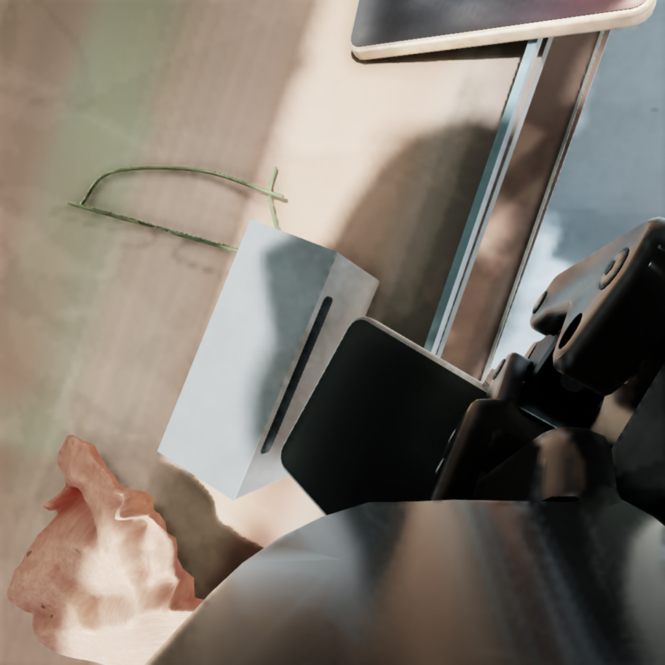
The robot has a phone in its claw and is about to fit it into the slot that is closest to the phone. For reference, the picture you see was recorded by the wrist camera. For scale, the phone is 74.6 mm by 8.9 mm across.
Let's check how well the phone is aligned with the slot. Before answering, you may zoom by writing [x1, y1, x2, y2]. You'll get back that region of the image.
[210, 240, 470, 500]
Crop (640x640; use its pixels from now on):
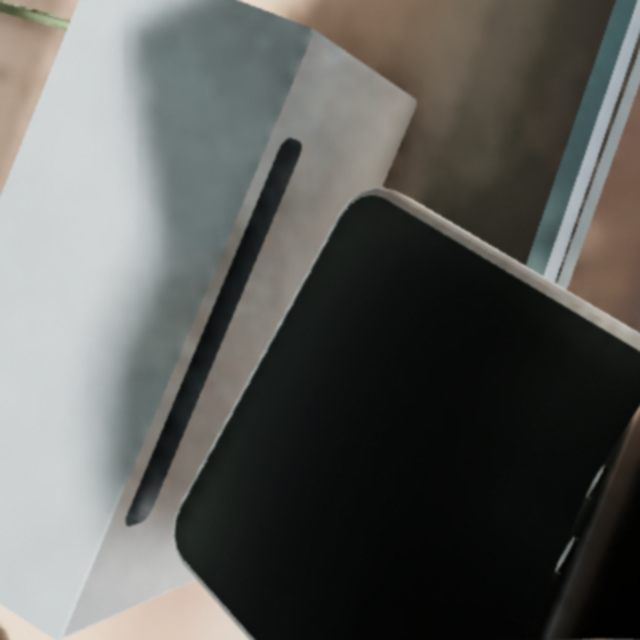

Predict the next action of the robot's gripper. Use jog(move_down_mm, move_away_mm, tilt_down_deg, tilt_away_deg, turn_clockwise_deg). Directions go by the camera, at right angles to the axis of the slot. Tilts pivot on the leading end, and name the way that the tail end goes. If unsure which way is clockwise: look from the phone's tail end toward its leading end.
jog(0.0, -0.1, -10, 22, -2)

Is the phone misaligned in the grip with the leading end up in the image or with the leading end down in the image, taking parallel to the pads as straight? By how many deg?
0 deg

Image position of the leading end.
x=270, y=362

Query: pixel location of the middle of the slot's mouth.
x=213, y=334

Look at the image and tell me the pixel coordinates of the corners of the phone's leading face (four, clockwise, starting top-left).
x=347, y=187, x=376, y=201, x=196, y=527, x=164, y=523

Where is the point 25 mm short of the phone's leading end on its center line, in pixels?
x=359, y=437

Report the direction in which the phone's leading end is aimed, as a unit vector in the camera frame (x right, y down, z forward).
[-0.60, -0.40, 0.69]

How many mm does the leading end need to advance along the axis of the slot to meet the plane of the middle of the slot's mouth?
12.0 mm

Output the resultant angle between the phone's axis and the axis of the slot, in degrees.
24
